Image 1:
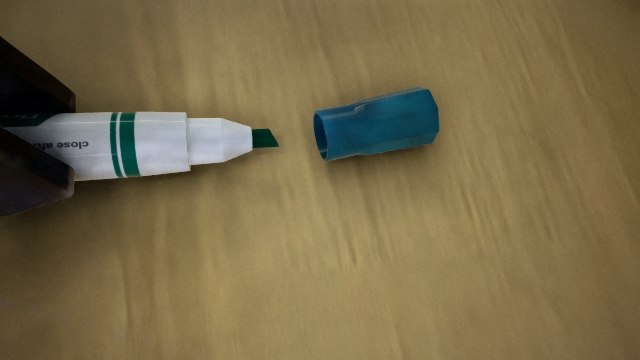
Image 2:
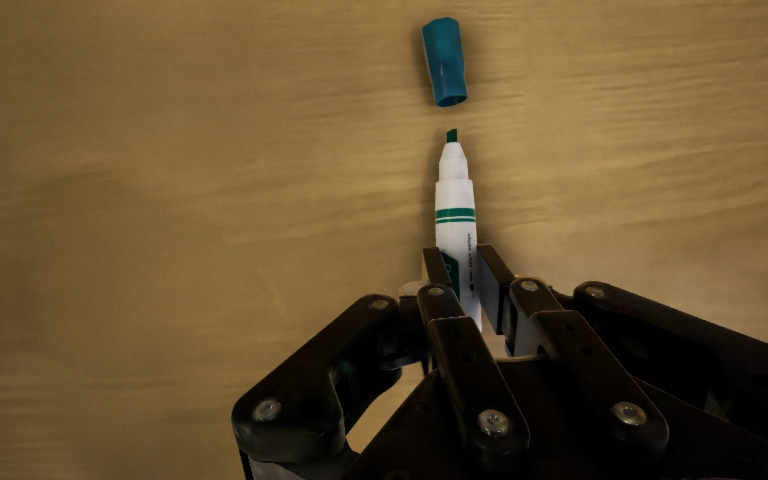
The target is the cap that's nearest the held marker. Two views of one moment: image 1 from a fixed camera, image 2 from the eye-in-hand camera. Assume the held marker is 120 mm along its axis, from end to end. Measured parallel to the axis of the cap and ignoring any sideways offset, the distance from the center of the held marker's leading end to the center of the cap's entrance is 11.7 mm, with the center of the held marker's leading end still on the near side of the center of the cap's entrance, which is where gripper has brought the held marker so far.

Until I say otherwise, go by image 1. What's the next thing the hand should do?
Swing the held marker's tail end 9° toward the bottom of the picture, pivoting on its leading end. Then push it straight in.
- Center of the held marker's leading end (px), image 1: (278, 140)
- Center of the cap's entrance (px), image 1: (320, 136)
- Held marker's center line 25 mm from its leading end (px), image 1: (186, 144)
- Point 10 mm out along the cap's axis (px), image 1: (286, 143)
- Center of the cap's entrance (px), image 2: (451, 101)
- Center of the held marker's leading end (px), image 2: (452, 128)
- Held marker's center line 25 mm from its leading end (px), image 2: (454, 183)
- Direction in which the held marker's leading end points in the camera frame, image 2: [-0.03, -1.00, 0.06]
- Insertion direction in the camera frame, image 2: [-0.17, -0.99, 0.00]
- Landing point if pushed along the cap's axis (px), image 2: (448, 102)
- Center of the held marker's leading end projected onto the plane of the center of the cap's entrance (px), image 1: (318, 132)

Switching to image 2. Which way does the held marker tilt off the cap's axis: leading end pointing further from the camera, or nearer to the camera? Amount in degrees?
5° further

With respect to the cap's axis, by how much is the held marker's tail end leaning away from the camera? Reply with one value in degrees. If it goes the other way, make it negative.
-5
